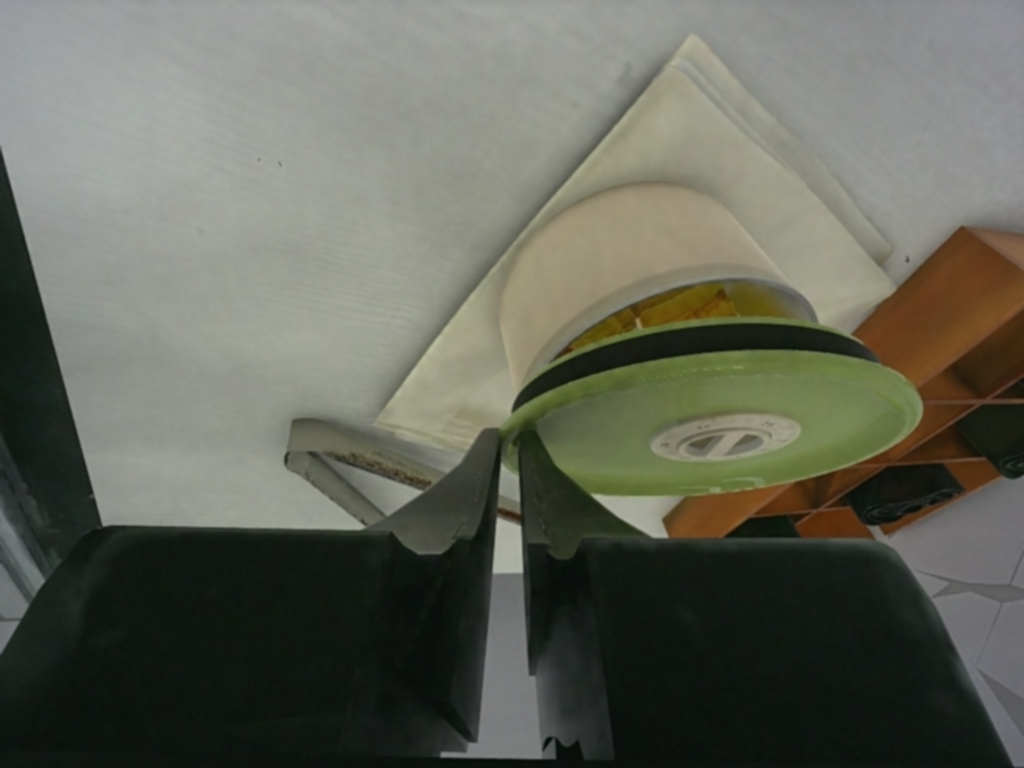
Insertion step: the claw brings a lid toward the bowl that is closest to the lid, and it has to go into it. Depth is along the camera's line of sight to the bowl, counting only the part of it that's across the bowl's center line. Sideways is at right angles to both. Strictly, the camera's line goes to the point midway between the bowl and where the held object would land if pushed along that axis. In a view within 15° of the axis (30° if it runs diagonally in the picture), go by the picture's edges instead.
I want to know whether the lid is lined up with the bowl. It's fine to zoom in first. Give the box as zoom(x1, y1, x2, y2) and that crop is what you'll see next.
zoom(420, 50, 1010, 640)
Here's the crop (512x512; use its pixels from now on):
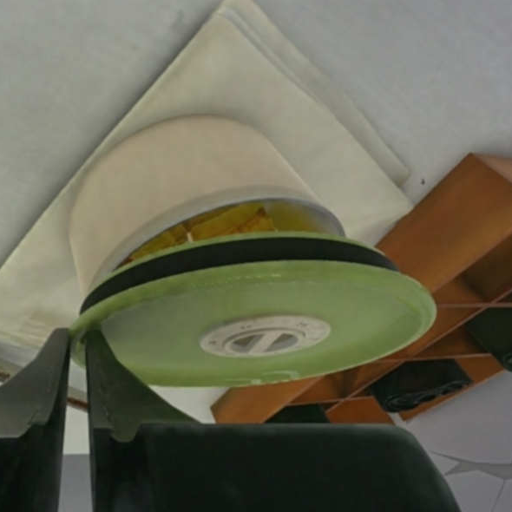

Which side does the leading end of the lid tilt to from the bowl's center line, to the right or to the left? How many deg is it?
right, 16 degrees

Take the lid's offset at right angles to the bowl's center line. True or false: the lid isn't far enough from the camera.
True

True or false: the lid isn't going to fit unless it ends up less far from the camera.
False

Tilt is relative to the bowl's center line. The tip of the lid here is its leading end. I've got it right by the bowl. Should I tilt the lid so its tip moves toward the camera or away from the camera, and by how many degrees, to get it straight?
Tip away from the camera, 7°

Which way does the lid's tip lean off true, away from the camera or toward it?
Toward
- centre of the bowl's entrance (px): (213, 300)
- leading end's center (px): (223, 310)
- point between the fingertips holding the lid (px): (76, 325)
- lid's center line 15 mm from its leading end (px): (229, 349)
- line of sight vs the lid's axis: 68 degrees
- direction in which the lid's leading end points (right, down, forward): [0.01, -0.90, 0.44]
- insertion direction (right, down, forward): [-0.18, -0.76, 0.62]
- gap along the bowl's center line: 20.2 mm
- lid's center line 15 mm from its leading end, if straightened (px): (239, 344)
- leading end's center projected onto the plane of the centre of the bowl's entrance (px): (203, 271)
